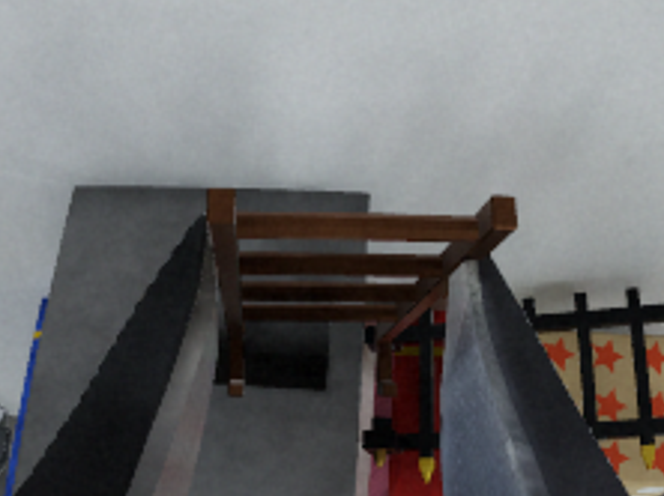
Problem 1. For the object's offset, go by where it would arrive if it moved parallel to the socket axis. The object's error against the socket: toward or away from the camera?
Toward
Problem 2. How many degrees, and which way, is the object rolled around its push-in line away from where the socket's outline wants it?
5° counterclockwise.
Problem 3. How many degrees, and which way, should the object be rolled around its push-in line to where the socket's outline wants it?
5° clockwise.
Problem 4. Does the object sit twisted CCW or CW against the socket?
It sits twisted 5° CCW.
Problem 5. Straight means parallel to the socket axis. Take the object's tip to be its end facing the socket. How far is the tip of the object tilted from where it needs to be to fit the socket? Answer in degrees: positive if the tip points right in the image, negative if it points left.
-4°
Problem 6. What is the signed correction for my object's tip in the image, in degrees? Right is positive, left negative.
4°
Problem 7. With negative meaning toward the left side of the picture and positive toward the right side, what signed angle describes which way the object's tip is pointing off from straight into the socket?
-4°
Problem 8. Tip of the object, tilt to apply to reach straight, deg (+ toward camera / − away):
13°
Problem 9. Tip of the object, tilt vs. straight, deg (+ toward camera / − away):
-13°
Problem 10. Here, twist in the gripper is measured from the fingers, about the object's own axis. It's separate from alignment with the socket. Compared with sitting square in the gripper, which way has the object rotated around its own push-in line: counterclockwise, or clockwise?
It has rotated counterclockwise, by 5 degrees.
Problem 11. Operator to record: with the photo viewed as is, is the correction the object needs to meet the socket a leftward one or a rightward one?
Leftward
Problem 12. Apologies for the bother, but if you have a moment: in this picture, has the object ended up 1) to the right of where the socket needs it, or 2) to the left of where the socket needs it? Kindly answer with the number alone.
1
